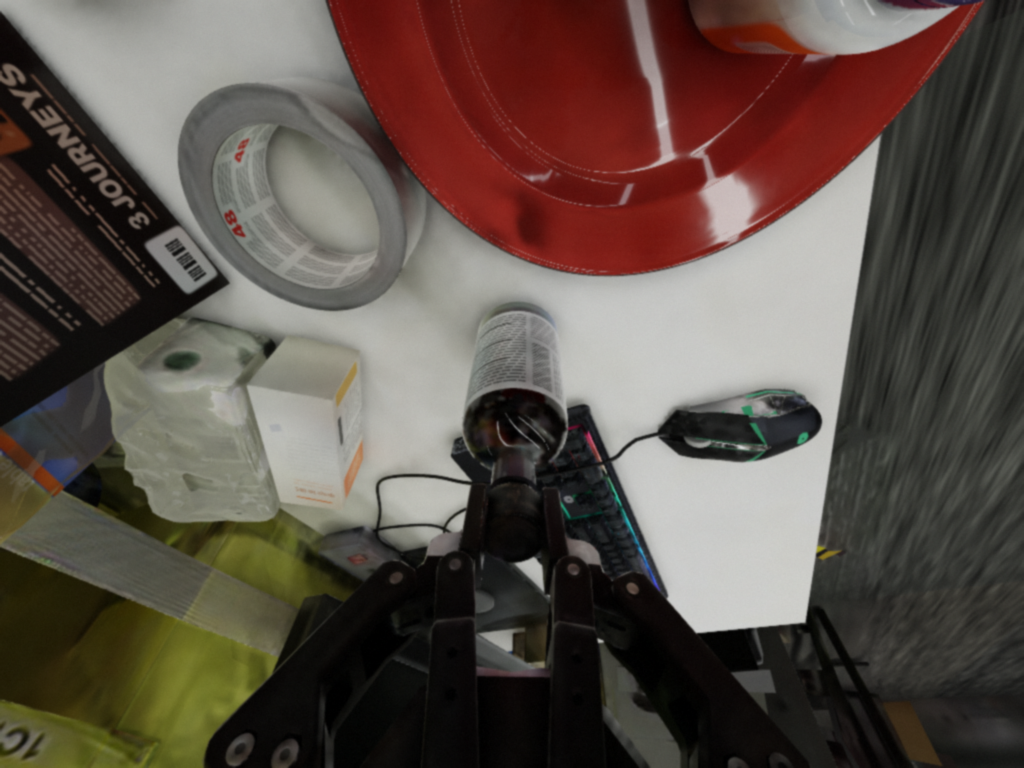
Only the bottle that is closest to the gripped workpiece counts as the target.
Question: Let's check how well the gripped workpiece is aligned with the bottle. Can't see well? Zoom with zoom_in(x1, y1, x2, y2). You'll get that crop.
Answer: zoom_in(450, 440, 600, 590)
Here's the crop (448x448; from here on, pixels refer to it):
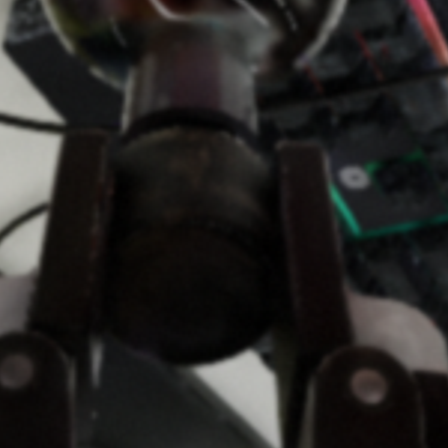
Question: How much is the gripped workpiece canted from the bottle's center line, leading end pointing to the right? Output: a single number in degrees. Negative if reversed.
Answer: -1
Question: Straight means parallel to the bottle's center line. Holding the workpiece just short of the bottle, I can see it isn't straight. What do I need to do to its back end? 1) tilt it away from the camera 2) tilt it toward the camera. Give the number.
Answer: 1
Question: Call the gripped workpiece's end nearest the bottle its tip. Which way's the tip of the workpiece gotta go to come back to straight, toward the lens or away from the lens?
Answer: Toward
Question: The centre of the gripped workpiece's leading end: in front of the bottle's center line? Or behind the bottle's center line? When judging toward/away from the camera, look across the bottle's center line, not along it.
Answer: in front
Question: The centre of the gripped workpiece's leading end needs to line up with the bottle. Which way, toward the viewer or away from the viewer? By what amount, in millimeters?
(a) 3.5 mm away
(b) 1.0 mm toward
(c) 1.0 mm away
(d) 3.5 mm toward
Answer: a
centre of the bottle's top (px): [189, 146]
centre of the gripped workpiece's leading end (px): [187, 199]
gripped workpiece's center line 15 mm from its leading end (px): [186, 269]
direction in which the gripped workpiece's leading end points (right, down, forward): [0.01, -0.35, 0.94]
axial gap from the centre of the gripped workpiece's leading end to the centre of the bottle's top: 11.6 mm
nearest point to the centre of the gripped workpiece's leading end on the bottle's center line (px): [187, 212]
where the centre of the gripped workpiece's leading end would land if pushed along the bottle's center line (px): [189, 134]
